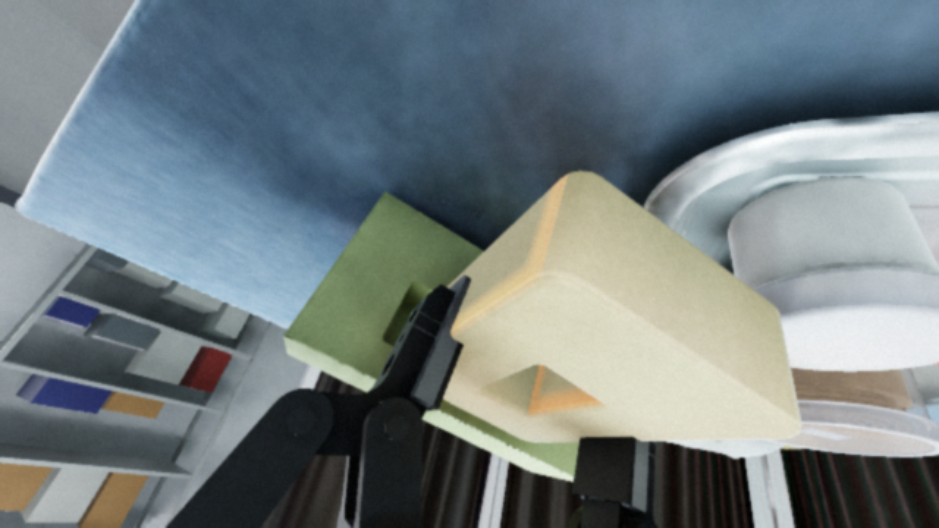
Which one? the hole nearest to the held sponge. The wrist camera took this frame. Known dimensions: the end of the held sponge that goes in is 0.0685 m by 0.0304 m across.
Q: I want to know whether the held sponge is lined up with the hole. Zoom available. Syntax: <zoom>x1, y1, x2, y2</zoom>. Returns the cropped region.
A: <zoom>240, 28, 740, 528</zoom>
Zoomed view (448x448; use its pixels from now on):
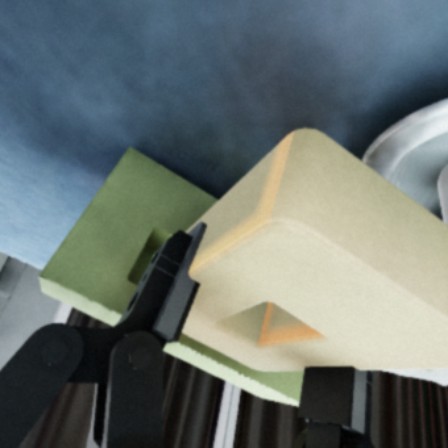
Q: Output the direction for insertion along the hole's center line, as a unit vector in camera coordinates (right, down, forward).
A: [-0.40, 0.37, 0.84]
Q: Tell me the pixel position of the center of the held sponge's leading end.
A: (209, 311)
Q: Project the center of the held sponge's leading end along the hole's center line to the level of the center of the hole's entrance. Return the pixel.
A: (205, 312)
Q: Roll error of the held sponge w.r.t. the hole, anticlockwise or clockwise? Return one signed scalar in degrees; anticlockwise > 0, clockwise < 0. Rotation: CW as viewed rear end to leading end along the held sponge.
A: 0.0
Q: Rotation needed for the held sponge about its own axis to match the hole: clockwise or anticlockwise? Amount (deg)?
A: 0.0°
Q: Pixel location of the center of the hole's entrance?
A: (201, 283)
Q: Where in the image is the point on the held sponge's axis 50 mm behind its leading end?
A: (273, 292)
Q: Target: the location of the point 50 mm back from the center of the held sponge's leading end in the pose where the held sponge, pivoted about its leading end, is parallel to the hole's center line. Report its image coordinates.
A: (267, 297)
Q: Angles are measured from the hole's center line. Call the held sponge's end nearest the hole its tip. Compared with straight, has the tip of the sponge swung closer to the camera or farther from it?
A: closer
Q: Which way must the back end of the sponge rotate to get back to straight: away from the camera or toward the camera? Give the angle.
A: Toward the camera, 3.9°
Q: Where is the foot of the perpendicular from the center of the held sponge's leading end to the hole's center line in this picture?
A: (204, 282)
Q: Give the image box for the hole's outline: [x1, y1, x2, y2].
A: [125, 225, 264, 342]
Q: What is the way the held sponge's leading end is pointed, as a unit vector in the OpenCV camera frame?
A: [-0.45, 0.40, 0.80]
